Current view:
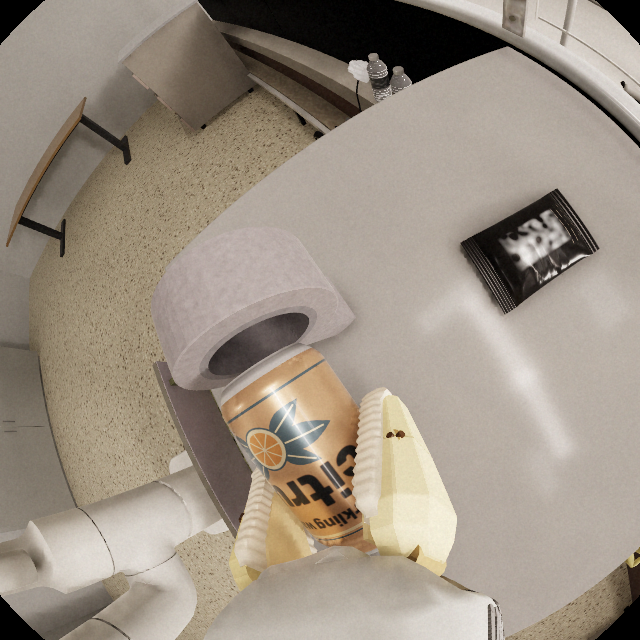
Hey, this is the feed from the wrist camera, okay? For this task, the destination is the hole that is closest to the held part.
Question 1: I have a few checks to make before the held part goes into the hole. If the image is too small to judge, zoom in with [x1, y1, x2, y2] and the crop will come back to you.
[60, 190, 410, 540]
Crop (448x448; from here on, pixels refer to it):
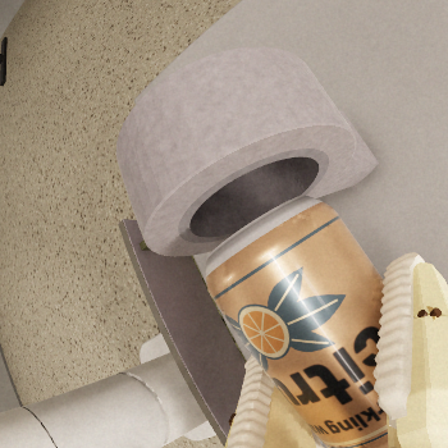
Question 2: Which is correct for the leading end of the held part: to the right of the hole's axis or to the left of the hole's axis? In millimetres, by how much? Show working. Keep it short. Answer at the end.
Leading end at (256, 227), hole at (256, 200)
Gap along the axis ≈ 12.6 mm
Pushed straight in, it lands at (243, 203)
Its miss has a component of 12.4 px to the left
Scale that way ≈ 2.2 px/mm
Offset = 12.4 / 2.2 = 5.6 mm
Answer: 5.6 mm left
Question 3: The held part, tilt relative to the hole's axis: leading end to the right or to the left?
Left
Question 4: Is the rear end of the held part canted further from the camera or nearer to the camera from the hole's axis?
Further
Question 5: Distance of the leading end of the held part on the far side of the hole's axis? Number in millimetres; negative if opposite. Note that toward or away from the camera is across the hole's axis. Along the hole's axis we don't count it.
-4.5
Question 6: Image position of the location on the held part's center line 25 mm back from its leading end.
(288, 276)
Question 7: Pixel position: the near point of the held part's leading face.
(252, 220)
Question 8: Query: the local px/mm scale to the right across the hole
2.2
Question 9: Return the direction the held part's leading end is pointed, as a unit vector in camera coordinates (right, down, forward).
[-0.57, -0.81, 0.14]
